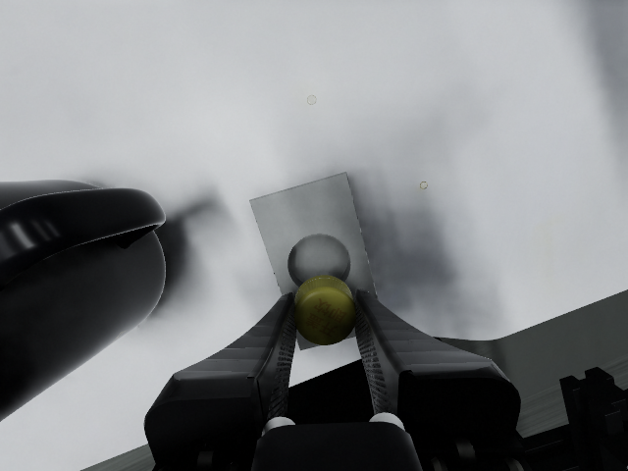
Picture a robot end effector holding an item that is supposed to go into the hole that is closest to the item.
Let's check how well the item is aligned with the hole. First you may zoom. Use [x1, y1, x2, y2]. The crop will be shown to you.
[200, 170, 430, 400]
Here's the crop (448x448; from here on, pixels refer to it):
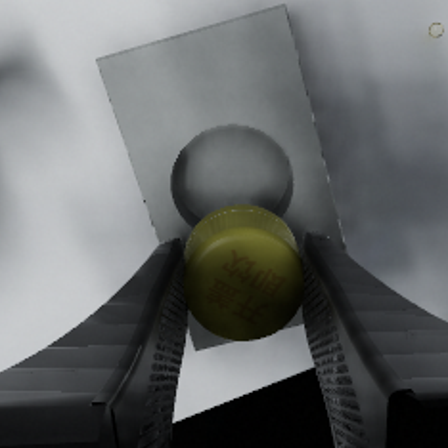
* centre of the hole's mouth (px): (232, 184)
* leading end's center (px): (241, 257)
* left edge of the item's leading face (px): (184, 261)
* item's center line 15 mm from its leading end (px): (244, 285)
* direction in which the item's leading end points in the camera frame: [-0.01, -0.18, 0.98]
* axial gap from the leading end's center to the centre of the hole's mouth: 5.2 mm
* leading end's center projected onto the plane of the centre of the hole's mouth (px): (240, 248)
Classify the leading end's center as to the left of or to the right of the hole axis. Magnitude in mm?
right, 0.8 mm
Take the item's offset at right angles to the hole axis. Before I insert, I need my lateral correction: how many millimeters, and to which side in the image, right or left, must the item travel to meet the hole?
0.8 mm, left
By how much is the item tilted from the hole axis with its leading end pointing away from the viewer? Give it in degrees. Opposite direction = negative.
2
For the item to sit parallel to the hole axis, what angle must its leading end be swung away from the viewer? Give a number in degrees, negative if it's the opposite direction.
-2
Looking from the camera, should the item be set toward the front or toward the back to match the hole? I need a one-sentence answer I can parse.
It should be set toward the front.
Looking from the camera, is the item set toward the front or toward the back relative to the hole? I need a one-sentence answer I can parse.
It is set toward the back.
